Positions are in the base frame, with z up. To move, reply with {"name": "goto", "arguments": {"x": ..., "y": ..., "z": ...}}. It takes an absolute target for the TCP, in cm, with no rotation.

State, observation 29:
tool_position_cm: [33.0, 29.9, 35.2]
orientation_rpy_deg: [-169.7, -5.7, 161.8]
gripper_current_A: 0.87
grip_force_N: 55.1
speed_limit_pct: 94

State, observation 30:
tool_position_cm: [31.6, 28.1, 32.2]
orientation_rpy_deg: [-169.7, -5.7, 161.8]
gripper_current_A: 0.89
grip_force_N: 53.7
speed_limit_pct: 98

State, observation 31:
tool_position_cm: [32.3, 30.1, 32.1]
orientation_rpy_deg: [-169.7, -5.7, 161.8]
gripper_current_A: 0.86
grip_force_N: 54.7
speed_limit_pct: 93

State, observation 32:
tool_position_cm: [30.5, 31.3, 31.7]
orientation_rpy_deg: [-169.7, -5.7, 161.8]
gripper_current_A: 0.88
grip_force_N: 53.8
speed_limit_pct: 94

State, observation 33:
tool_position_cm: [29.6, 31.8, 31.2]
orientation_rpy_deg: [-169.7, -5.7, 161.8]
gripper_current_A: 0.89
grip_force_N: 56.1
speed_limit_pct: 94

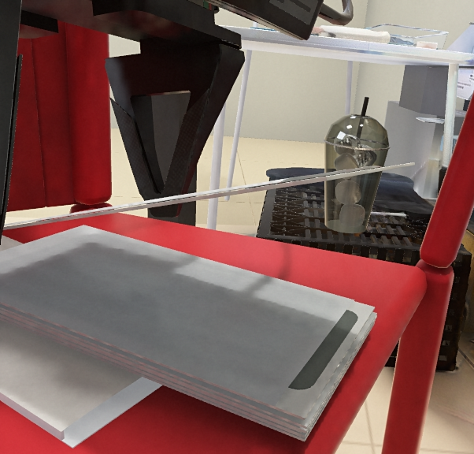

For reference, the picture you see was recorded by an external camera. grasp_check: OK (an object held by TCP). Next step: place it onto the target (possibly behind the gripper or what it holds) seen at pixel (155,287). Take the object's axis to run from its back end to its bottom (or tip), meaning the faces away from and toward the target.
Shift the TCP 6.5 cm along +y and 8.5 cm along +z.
{"name": "goto", "arguments": {"x": 29.6, "y": 38.3, "z": 39.7}}
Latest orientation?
[-169.7, -5.7, 161.8]
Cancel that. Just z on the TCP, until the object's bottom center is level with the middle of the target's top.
{"name": "goto", "arguments": {"x": 29.6, "y": 31.8, "z": 26.7}}
